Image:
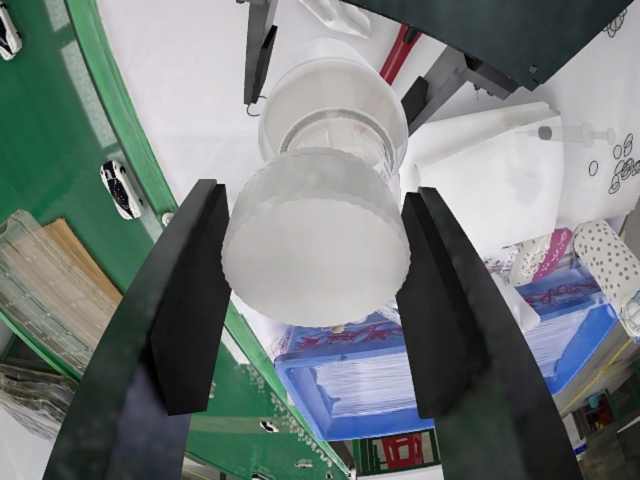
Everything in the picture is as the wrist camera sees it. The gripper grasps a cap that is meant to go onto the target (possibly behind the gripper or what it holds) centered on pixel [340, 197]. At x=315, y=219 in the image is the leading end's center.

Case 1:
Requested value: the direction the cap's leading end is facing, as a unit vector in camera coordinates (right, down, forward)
[-0.01, -0.65, 0.76]

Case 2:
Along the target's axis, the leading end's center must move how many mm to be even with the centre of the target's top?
17 mm

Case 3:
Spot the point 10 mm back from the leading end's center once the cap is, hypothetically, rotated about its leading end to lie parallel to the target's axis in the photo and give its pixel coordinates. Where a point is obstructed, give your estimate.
x=315, y=246

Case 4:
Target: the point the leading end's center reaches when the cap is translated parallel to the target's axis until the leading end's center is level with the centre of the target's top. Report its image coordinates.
x=315, y=184

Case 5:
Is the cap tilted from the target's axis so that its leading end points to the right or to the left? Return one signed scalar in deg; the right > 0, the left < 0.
0.1

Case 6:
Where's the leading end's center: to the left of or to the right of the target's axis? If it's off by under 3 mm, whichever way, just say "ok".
left

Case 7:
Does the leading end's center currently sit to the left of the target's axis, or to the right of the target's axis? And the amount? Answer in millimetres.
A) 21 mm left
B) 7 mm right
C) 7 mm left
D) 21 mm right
C

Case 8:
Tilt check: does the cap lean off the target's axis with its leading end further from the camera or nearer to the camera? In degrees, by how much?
0.6° nearer

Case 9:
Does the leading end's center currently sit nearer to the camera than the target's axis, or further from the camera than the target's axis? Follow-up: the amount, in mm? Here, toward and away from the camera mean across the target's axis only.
5 mm nearer

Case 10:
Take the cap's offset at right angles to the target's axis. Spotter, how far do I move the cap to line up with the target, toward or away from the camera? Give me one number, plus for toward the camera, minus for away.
-5 mm
